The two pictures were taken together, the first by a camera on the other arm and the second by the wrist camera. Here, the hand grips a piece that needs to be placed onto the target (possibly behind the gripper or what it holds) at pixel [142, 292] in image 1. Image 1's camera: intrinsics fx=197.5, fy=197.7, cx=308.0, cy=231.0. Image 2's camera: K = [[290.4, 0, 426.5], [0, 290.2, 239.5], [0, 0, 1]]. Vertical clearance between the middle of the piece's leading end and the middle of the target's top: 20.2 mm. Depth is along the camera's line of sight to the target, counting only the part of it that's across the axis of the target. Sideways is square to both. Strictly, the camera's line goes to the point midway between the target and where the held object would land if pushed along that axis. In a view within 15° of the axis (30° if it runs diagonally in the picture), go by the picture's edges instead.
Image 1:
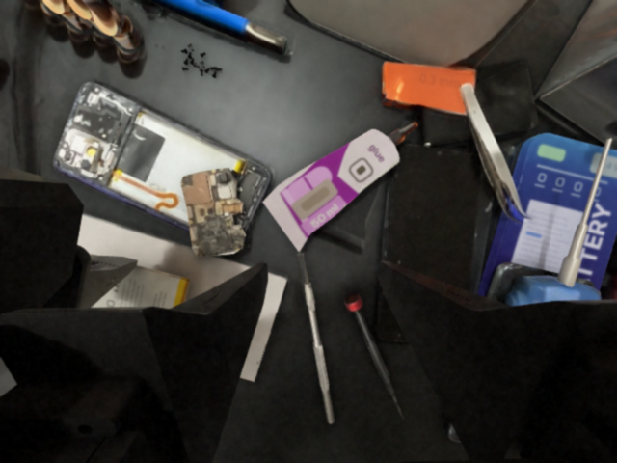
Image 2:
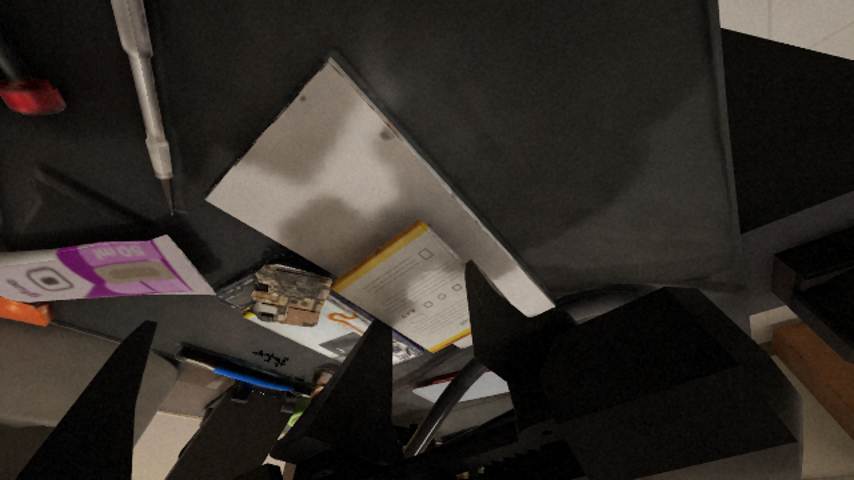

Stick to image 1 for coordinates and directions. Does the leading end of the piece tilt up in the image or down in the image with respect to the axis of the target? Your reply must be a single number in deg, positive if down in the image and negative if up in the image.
-7

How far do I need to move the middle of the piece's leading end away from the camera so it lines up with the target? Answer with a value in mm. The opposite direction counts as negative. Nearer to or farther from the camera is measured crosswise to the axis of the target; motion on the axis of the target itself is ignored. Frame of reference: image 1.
-0.8
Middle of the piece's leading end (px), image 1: x=118, y=302
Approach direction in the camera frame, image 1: [-0.02, -0.04, 1.00]
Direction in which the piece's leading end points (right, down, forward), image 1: [-0.07, -0.15, 0.99]
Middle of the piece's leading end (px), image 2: x=427, y=295
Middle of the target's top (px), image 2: x=424, y=269
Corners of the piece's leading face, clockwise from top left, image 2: x=330, y=283, x=419, y=217, x=512, y=307, x=432, y=348
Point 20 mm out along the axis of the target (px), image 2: x=425, y=296
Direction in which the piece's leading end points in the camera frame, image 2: [-0.06, -0.61, 0.79]
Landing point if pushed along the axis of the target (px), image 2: x=426, y=269
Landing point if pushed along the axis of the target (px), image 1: x=141, y=293

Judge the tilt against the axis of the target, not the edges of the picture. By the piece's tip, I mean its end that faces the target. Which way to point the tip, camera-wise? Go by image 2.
Toward the camera.

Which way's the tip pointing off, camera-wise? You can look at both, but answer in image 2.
Away from the camera.

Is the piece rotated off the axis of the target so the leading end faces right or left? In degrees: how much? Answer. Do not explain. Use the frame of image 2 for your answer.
1 degree left
